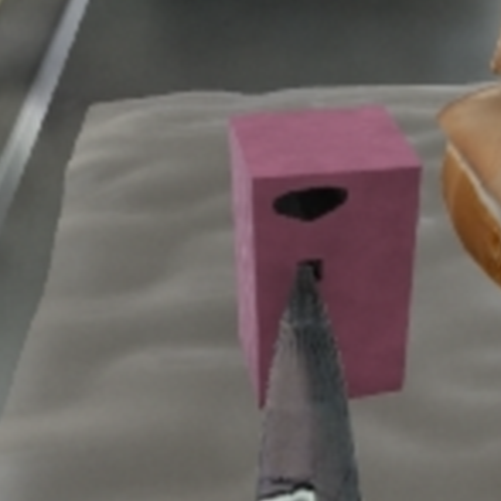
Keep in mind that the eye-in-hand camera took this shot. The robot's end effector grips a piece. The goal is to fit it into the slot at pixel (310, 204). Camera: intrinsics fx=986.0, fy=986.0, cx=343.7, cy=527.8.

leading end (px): (304, 267)
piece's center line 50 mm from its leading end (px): (307, 449)
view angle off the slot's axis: 28.0°
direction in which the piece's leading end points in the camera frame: [-0.04, -0.78, 0.63]
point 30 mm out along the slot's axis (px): (342, 276)
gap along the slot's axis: 18.5 mm
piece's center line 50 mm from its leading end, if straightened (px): (363, 418)
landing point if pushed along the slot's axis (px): (287, 224)
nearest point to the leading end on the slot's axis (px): (329, 247)
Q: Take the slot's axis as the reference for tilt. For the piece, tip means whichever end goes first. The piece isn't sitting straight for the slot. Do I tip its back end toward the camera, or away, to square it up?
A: Toward
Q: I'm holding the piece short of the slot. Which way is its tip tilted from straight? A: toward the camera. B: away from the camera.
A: A
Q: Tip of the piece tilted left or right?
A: Right
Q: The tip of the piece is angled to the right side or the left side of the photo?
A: It is angled to the right side.
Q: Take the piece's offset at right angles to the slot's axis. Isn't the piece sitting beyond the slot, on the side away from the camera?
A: Yes
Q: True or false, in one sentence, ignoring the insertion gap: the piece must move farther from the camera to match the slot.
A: False, it must not move farther from the camera.
